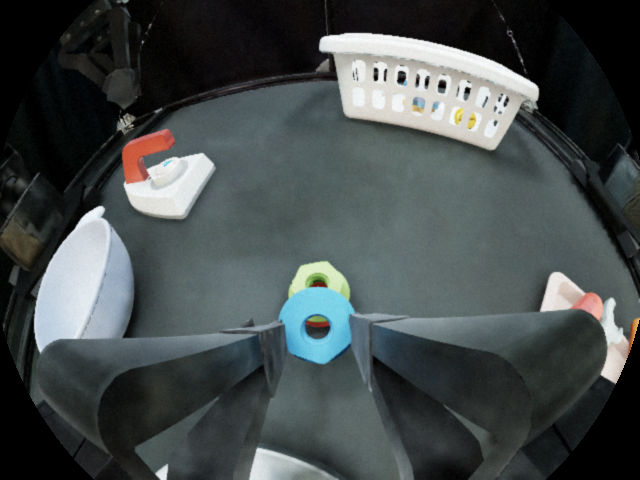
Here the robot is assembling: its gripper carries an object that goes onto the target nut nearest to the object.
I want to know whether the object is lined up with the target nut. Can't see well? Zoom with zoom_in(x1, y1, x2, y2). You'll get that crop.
zoom_in(200, 230, 420, 450)
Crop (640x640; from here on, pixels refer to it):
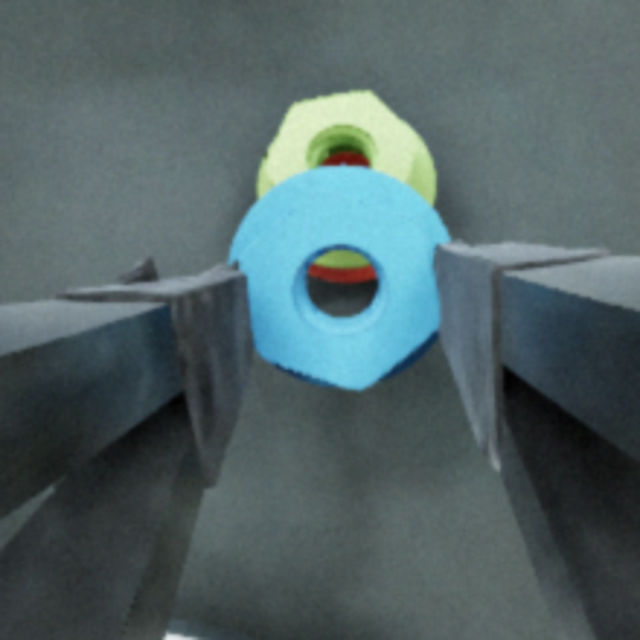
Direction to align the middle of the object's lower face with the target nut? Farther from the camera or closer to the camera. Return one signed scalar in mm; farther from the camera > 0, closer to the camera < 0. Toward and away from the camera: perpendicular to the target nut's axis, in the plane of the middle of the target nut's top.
24
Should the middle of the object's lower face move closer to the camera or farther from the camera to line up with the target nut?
farther
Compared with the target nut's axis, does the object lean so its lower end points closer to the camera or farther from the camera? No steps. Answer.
farther
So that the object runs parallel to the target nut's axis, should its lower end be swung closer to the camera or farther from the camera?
closer
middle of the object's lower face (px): x=342, y=278
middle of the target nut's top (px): x=341, y=156
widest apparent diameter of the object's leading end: 227 px
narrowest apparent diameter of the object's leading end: 218 px
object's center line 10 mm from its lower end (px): x=341, y=288
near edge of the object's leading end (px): x=365, y=383
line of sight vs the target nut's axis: 25 degrees
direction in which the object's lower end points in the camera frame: [0.01, 0.23, 0.97]
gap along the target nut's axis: 7 mm
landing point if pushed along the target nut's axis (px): x=345, y=289
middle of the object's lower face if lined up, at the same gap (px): x=338, y=137
